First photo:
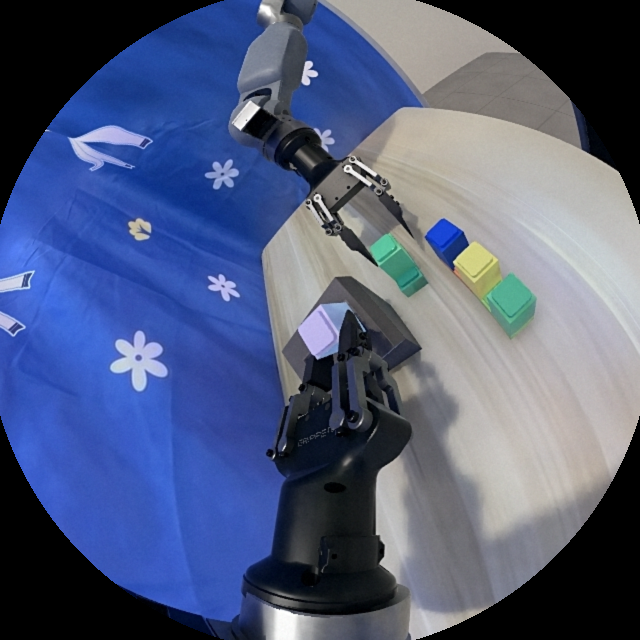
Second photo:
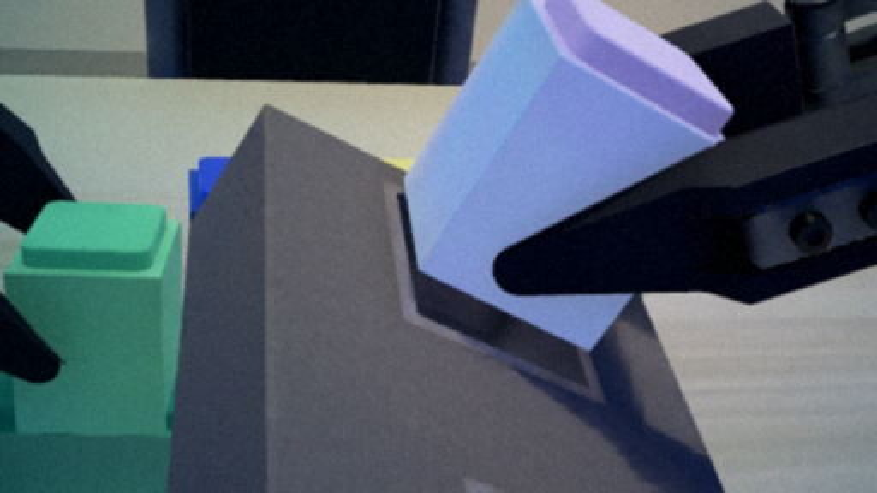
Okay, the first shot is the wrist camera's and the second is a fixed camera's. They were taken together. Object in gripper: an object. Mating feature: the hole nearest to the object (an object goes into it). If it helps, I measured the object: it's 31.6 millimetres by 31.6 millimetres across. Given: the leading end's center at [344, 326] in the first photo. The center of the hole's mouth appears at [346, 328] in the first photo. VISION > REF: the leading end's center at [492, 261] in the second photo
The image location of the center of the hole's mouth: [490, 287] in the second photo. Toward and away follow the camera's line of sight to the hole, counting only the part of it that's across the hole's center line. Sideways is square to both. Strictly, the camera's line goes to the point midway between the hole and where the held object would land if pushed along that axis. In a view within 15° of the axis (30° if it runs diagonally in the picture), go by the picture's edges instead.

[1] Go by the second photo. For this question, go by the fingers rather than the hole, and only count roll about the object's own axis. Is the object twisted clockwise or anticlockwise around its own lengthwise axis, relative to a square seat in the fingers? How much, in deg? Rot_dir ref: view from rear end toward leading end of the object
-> 1° clockwise
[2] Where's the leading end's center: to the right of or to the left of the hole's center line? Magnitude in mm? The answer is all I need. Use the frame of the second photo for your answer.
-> 2.4 mm left
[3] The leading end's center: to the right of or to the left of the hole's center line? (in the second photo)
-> Left
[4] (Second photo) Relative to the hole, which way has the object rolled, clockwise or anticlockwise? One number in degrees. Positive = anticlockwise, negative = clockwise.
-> -5
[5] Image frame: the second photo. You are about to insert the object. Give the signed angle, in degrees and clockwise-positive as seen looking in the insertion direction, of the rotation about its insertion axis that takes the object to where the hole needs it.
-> -5°
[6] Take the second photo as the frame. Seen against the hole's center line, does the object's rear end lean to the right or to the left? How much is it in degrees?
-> 4° left
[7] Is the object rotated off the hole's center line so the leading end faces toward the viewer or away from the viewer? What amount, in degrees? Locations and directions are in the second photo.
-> 4° toward
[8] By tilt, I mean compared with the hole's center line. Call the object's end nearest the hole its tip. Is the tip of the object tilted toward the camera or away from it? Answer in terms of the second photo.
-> toward
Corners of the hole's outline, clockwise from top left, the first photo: [345, 303], [369, 331], [347, 352], [326, 326]
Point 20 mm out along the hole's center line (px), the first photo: [333, 333]
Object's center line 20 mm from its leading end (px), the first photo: [331, 329]
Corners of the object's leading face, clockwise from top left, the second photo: [402, 178], [553, 254], [590, 352], [417, 270]
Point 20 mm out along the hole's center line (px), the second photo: [562, 198]
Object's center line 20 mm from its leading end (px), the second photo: [560, 164]
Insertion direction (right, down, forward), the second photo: [-0.55, 0.71, 0.44]
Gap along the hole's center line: 3.6 mm
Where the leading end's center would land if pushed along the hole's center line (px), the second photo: [479, 277]
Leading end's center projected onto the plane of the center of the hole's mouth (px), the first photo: [346, 325]
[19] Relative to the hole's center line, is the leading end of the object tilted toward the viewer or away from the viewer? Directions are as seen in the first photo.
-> Away
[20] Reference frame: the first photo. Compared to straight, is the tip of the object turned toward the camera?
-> No
